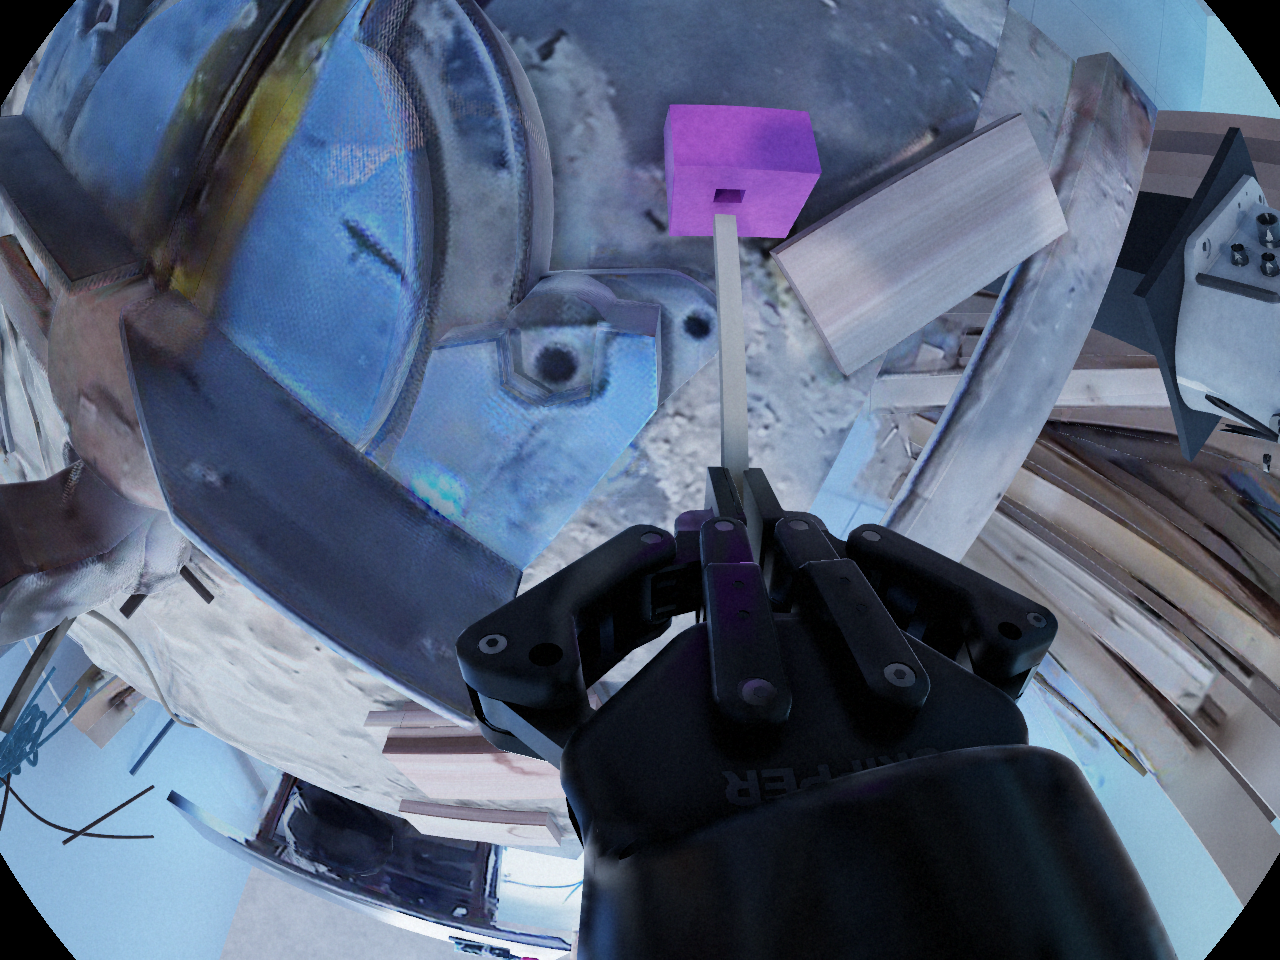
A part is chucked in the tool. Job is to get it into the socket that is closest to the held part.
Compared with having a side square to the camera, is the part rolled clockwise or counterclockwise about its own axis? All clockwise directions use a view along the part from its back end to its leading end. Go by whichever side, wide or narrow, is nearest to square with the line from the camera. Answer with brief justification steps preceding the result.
Across its leading end, its midline runs from [713, 218] to [734, 220]
Square to the camera, that would run from [713, 220] to [734, 219]
So it's rolled about 11° clockwise
Answer: Clockwise

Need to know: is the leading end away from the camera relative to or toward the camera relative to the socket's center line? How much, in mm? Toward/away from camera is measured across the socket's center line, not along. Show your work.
Leading end at [723, 219], socket at [729, 196]
Gap along the axis ≈ 7.0 mm
Pushed straight in, it lands at [722, 204]
Its miss has a component of 8.0 px away from the camera
Scale that way ≈ 1.28 px/mm
Offset = 8.0 / 1.28 = 6.2 mm
Answer: 6.2 mm away

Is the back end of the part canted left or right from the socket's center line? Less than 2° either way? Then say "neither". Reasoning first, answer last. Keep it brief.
Leading end at [723, 219]
50 mm back along its center line: [730, 335]
If it were straight, that would be at [733, 340]
The difference has a component of 2.6 px left
At about 2.8 px/mm, that's 2.6 / 2.8 = 0.9 mm
Its back end leans asin(0.9 / 50) = 1° that way, so its leading end points right
Answer: neither

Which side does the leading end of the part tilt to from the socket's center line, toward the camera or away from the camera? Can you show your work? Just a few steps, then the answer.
If it were straight, the part would be seen about 61° from end-on
It's seen about 55° from end-on
Its back end leans 61 - 55 = 6° toward the camera, so its leading end points away from the camera
Answer: Away

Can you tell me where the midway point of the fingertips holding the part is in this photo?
[732, 494]

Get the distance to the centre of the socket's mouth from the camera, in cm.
20.4 cm

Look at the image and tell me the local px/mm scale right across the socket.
2.6

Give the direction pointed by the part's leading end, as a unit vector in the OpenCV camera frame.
[0.01, -0.99, 0.11]

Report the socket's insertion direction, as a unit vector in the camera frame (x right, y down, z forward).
[-0.03, -1.00, 0.00]
